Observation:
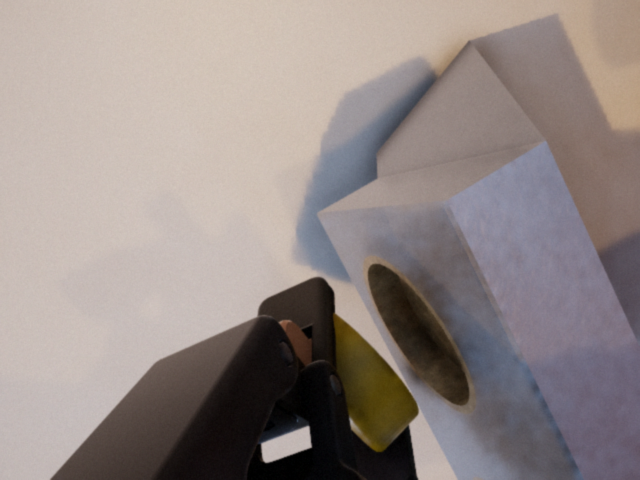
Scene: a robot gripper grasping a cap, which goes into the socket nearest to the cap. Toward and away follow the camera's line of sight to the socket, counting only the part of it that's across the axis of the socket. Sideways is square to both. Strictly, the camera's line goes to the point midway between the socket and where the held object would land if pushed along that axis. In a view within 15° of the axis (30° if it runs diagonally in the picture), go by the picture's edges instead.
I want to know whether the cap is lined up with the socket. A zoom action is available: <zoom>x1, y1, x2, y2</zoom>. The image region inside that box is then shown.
<zoom>260, 230, 510, 480</zoom>
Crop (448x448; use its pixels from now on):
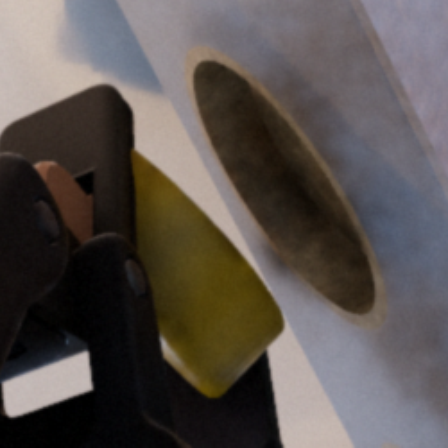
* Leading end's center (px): [191, 226]
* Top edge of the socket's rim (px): [196, 65]
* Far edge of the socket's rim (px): [246, 205]
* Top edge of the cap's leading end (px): [102, 129]
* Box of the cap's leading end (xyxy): [102, 126, 289, 326]
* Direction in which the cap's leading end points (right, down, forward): [0.73, -0.64, 0.23]
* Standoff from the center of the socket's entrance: 10.9 mm
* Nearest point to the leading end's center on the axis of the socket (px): [216, 226]
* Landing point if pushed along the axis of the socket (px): [247, 189]
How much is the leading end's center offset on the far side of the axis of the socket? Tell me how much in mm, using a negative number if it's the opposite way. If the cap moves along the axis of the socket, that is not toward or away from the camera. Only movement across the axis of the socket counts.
15.0
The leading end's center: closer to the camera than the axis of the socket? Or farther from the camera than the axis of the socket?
Farther
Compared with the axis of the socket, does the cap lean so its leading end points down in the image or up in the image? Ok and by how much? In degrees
Up, 10.5 degrees
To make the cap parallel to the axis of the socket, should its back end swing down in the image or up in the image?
Up
